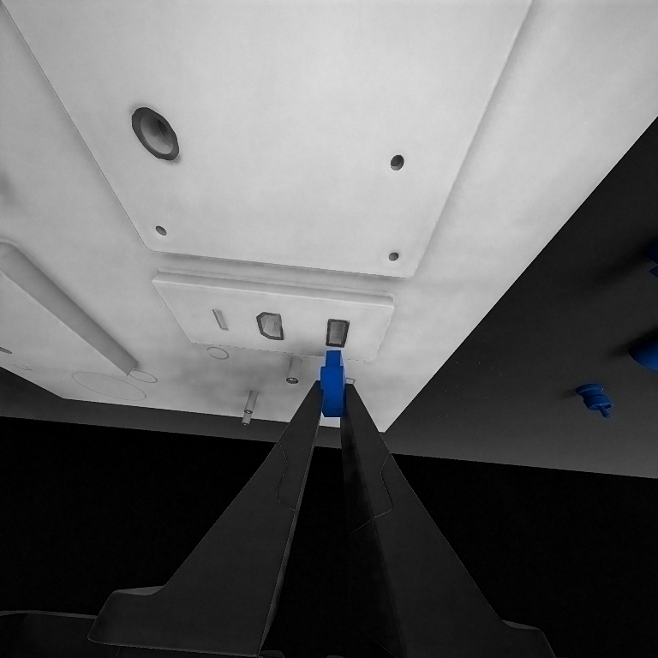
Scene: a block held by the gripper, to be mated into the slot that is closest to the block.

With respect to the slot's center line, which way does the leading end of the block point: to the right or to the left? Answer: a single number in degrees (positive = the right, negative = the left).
0

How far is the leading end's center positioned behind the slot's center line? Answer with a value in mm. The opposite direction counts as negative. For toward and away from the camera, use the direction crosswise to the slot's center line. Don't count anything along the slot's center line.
-0.5

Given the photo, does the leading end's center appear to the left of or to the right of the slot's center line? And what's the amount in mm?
0.6 mm right

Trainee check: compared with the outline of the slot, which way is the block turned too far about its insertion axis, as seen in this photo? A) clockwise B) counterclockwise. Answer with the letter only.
B

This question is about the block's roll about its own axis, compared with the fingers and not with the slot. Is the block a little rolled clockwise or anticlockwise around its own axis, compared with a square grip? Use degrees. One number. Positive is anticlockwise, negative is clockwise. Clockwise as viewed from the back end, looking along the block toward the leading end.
15
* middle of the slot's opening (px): x=336, y=334
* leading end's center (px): x=336, y=361
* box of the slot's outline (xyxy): [328, 321, 345, 345]
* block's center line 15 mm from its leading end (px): x=334, y=388
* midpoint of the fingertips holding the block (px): x=335, y=385
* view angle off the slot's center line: 51 degrees
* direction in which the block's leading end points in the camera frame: [0.07, -0.74, 0.67]
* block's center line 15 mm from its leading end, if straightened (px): x=334, y=389
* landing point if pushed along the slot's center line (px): x=338, y=333
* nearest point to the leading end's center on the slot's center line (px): x=334, y=361
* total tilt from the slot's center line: 2 degrees
